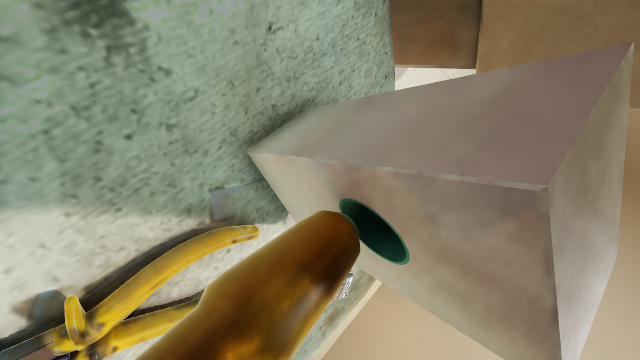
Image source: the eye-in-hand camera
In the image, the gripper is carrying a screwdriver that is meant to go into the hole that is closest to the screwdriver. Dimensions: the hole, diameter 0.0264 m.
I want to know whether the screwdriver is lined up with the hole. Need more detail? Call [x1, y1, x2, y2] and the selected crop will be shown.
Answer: [180, 90, 450, 360]
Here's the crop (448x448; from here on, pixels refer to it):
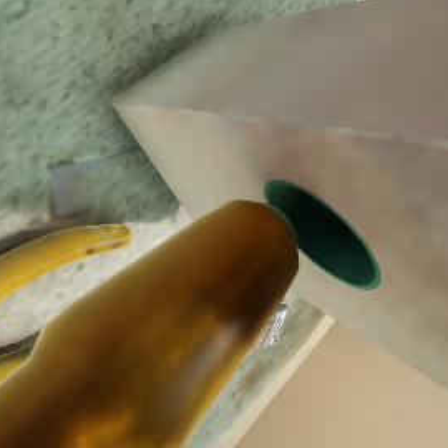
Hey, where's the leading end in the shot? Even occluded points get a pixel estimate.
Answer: [274, 224]
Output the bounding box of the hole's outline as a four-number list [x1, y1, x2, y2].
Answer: [267, 184, 375, 285]
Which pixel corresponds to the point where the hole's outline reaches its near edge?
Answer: [338, 217]
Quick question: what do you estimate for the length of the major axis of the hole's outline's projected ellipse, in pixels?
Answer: 139 px
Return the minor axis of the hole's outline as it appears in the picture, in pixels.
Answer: 50 px
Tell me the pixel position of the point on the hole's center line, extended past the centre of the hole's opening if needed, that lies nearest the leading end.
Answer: [301, 251]
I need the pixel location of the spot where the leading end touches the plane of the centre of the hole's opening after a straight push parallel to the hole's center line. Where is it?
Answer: [290, 208]
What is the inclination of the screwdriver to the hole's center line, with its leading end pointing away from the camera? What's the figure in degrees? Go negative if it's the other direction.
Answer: 12.3
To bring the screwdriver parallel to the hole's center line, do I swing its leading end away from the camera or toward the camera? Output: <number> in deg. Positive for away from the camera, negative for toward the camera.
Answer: -12.3
